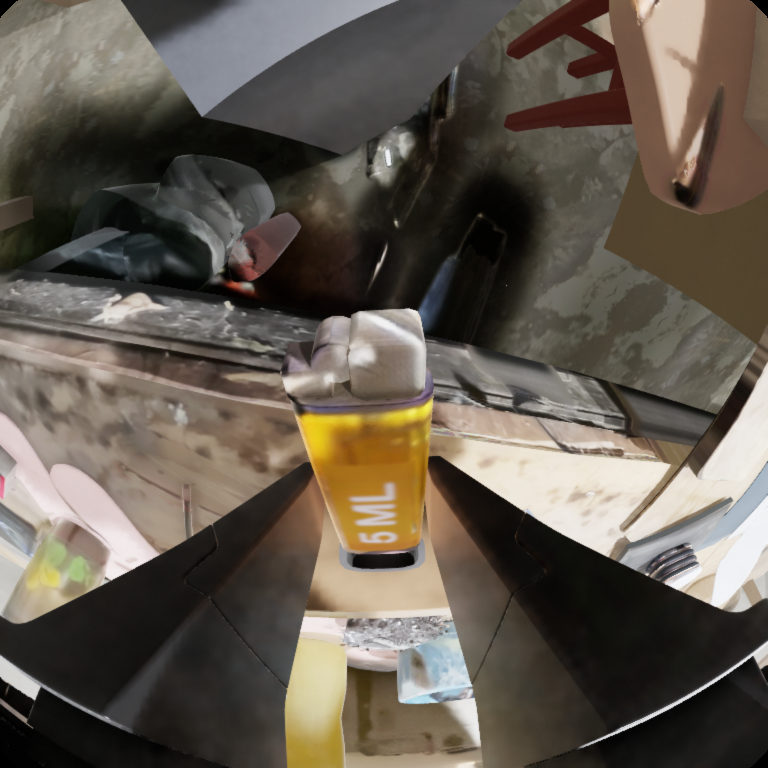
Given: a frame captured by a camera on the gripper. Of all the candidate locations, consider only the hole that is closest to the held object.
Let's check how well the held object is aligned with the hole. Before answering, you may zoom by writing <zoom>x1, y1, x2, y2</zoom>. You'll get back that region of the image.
<zoom>220, 270, 590, 640</zoom>
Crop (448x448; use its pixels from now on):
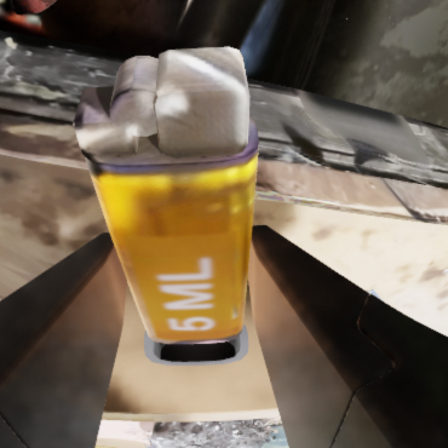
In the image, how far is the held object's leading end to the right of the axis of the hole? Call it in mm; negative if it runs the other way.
0.2
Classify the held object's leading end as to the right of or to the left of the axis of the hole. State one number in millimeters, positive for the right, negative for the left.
0.2
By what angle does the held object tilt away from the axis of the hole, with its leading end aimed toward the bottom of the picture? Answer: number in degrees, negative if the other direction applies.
7
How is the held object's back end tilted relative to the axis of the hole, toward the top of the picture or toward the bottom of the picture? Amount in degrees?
up, 7°
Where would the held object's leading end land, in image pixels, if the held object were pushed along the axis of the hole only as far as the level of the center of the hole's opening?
(196, 341)
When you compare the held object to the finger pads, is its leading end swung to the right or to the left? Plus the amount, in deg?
0°
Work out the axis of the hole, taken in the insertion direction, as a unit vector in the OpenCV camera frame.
[0.02, 0.64, 0.76]
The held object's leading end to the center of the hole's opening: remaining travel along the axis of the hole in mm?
Unclear from nearly end-on: roughly 16 to 31 mm. A side view would settle it.
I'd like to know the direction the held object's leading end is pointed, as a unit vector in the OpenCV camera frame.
[0.04, 0.73, 0.68]
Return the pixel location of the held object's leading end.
(194, 325)
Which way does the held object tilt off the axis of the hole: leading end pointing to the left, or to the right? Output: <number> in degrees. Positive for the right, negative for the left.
1
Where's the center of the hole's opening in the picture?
(196, 341)
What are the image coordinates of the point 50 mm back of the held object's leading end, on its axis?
(180, 220)
